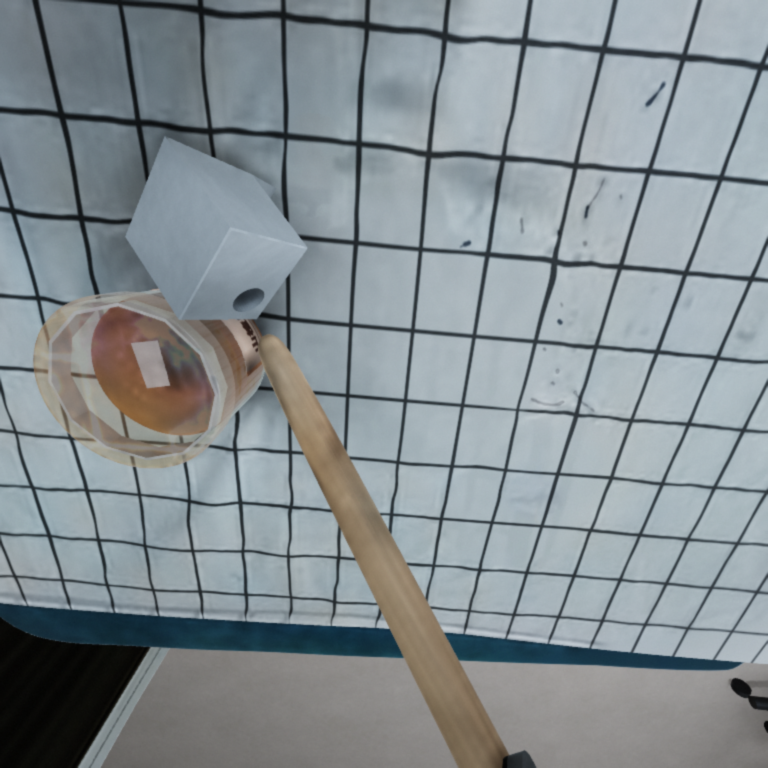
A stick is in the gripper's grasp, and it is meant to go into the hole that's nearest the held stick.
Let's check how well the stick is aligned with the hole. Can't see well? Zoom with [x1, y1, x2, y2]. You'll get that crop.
[160, 260, 340, 440]
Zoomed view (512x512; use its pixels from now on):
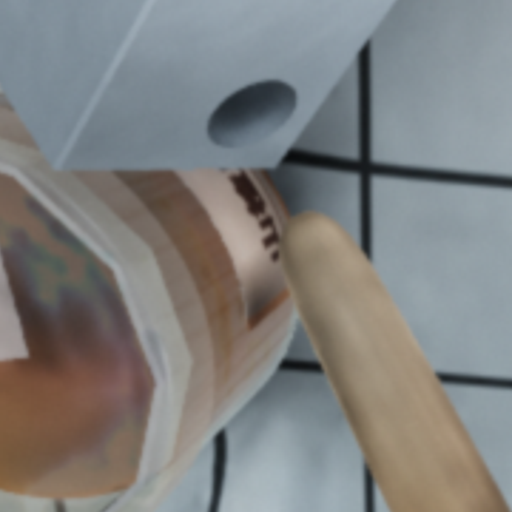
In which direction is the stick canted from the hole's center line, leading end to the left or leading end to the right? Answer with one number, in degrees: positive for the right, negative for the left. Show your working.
Leading end at (302, 223)
30 mm back along its center line: (388, 390)
If it were straight, that would be at (411, 381)
The difference has a component of 23.8 px to the left
At about 7.07 px/mm, that's 23.8 / 7.07 = 3.4 mm
Its back end leans asin(3.4 / 30) = 7° that way, so its leading end points to the right
=> +7
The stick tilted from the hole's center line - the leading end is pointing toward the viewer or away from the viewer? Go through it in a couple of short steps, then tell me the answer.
Leading end at (302, 223)
30 mm back along its center line: (388, 390)
If it were straight, that would be at (411, 381)
The difference has a component of 3.6 px toward the viewer
At about 1.9 px/mm, that's 3.6 / 1.9 = 1.9 mm
Its back end leans asin(1.9 / 30) = 4° that way, so its leading end points away from the viewer
=> away
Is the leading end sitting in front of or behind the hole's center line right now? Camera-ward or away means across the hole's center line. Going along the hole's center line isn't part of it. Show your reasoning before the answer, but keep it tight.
Leading end at (302, 223), hole at (253, 114)
Gap along the axis ≈ 18.7 mm
Pushed straight in, it lands at (237, 130)
Its miss has a component of 5.6 px away from the viewer
Scale that way ≈ 3.72 px/mm
Offset = 5.6 / 3.72 = 1.5 mm
=> behind
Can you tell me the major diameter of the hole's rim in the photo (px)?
98 px
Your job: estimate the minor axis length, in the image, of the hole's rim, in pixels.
55 px
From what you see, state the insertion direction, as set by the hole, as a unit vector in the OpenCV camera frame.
[-0.59, -0.79, 0.17]
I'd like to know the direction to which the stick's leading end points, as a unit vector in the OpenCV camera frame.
[-0.50, -0.83, 0.25]
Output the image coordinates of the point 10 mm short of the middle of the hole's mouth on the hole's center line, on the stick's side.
(287, 164)
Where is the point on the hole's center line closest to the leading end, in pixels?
(318, 208)
